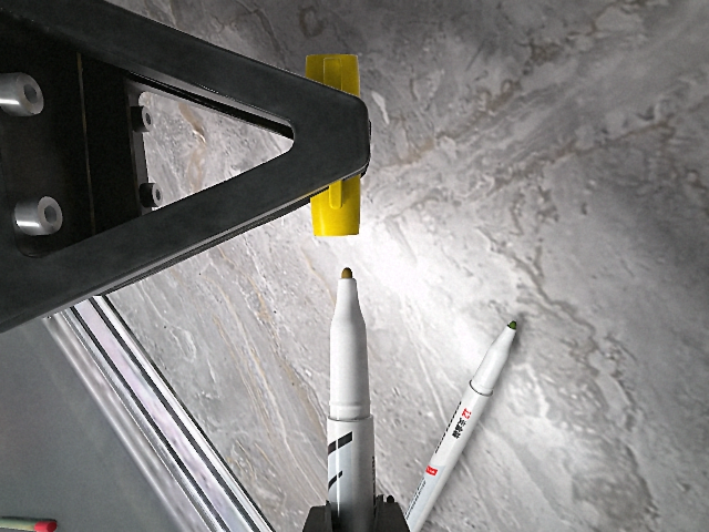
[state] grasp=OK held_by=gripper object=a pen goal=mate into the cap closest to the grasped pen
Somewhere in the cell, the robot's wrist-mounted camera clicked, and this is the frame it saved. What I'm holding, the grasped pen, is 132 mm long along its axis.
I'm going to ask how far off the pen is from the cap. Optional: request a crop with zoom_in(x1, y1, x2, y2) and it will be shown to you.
zoom_in(250, 190, 470, 410)
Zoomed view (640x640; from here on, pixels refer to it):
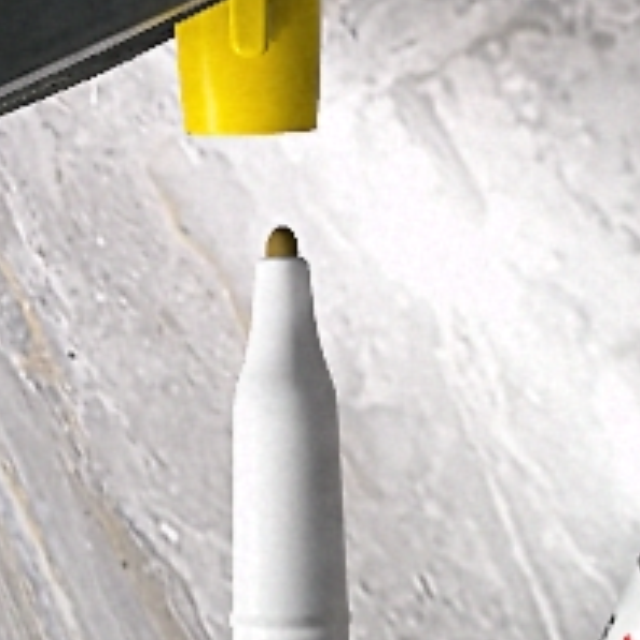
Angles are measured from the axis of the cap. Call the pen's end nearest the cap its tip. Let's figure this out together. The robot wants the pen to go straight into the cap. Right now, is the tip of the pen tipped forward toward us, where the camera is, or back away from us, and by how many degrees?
Back away from us, 15.9 degrees.
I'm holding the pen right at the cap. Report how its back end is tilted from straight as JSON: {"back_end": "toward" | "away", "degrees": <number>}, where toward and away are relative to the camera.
{"back_end": "toward", "degrees": 15.9}
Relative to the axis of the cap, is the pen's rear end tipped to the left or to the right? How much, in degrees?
Left, 0.2°
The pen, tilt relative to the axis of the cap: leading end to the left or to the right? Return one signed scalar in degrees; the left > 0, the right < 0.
-0.2
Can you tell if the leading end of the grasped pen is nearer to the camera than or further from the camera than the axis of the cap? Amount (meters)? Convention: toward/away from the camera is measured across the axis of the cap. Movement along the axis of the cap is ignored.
Unclear from this view: somewhere between 0.0150 m nearer and 0.0020 m further. I'd look again from closer, or from another side.
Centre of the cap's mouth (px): (251, 130)
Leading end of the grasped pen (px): (281, 225)
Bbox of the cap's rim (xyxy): [192, 126, 309, 135]
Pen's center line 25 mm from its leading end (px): (289, 555)
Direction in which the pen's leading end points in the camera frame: [-0.03, -0.99, 0.14]
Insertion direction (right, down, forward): [-0.02, -0.99, -0.14]
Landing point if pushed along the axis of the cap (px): (279, 136)
